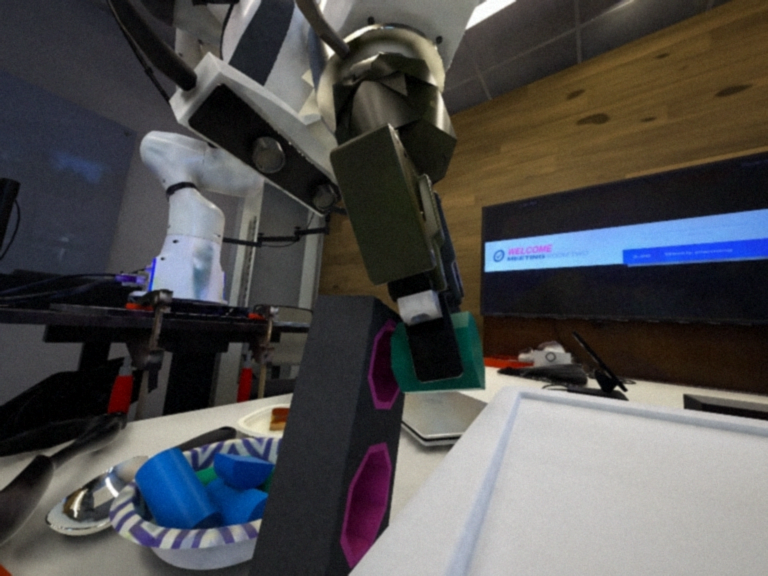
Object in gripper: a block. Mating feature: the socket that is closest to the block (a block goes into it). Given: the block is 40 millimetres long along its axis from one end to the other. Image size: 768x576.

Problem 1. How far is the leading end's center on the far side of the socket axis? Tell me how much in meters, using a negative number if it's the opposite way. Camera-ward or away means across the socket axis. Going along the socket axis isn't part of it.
0.0016
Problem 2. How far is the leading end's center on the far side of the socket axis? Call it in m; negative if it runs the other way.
0.0016
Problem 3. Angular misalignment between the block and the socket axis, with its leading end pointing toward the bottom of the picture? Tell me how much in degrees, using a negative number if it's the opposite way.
11.4
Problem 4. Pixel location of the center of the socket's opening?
(390, 363)
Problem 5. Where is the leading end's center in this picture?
(404, 357)
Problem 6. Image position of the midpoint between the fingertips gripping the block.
(449, 376)
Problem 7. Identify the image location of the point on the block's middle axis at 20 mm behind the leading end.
(439, 354)
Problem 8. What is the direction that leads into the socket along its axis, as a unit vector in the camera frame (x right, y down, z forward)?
[-0.90, 0.00, 0.43]
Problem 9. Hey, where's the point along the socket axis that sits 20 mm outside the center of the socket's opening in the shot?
(424, 368)
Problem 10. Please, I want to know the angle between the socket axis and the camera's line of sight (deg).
66.5
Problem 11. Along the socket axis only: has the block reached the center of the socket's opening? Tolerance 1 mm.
No
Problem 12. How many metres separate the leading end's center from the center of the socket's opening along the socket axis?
0.0078 m
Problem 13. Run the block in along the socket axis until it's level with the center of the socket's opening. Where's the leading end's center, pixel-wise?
(392, 356)
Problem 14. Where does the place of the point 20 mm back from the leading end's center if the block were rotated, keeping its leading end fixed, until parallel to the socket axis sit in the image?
(439, 361)
